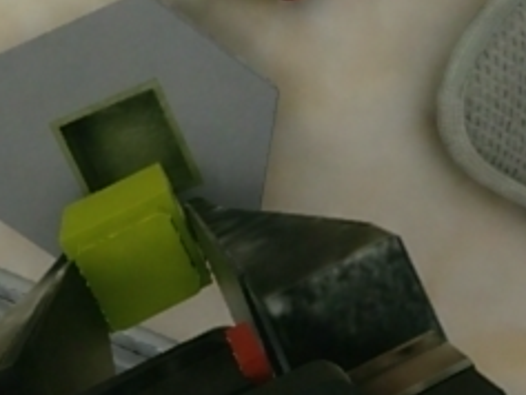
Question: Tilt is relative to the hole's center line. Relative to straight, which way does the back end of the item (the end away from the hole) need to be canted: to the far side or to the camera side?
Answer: Far side

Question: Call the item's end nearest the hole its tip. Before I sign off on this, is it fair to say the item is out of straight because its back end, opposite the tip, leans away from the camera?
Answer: No

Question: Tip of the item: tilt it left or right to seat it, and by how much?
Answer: Right by 9°

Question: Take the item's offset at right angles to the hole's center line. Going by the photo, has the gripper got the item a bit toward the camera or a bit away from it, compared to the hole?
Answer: A bit away from the camera, 20.9 mm.

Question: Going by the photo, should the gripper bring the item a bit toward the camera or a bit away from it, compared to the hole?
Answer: A bit toward the camera, 20.9 mm.

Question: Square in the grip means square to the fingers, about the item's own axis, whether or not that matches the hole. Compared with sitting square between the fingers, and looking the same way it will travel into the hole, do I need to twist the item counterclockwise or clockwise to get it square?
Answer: clockwise

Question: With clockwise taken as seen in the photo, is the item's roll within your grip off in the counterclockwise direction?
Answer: Yes

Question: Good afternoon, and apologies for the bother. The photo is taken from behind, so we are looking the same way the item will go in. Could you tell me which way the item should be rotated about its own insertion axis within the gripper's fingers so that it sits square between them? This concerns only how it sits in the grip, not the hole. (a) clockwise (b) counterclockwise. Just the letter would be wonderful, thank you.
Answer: a

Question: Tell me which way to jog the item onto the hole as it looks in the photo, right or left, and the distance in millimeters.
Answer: Left, 7.3 millimeters
